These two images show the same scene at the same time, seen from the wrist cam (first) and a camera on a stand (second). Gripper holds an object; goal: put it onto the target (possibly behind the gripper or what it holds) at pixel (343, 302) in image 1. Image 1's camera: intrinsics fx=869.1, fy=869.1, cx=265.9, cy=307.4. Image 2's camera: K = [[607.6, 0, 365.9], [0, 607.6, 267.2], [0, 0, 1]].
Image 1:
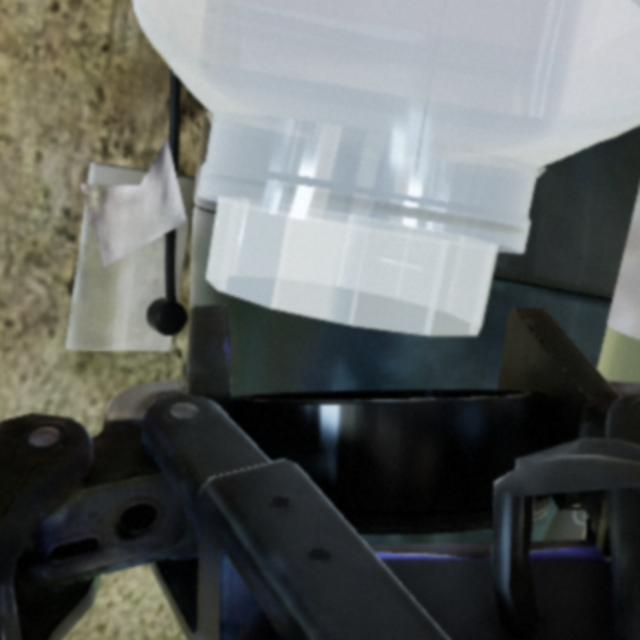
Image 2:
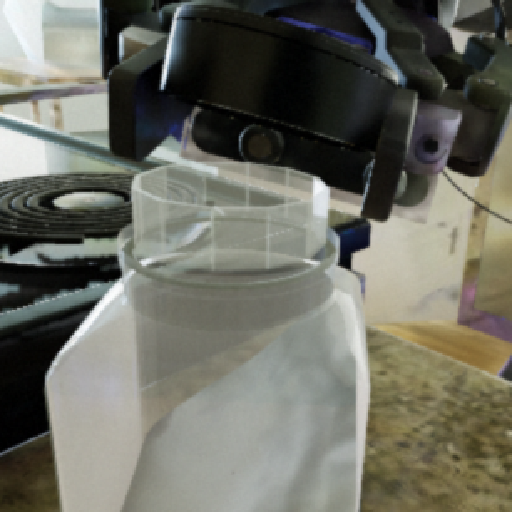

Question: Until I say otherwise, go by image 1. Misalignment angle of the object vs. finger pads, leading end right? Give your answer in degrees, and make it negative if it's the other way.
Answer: 0

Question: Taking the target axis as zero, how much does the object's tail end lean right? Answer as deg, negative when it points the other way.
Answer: +12

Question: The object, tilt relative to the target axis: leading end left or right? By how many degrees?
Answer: Left, 12°

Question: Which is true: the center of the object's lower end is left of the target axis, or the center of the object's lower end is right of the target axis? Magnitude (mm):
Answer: Right, 9.7 mm

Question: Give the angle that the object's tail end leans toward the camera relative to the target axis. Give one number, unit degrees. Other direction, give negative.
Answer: +11

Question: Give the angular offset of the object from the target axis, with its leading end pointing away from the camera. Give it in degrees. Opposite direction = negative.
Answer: +11
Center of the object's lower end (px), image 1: (382, 394)
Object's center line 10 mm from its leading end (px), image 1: (384, 451)
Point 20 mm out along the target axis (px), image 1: (323, 411)
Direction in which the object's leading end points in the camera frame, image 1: [-0.02, -1.00, 0.07]
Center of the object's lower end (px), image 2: (272, 125)
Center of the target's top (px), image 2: (232, 182)
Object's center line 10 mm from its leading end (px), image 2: (282, 85)
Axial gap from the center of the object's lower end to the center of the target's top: 14.7 mm
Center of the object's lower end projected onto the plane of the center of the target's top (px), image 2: (271, 183)
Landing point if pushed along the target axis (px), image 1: (398, 313)

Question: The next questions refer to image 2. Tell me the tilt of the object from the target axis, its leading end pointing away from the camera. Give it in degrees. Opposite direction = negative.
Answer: -11

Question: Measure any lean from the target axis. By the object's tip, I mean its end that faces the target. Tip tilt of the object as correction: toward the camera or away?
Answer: As correction, the tip should be tilted 11° away from the camera.
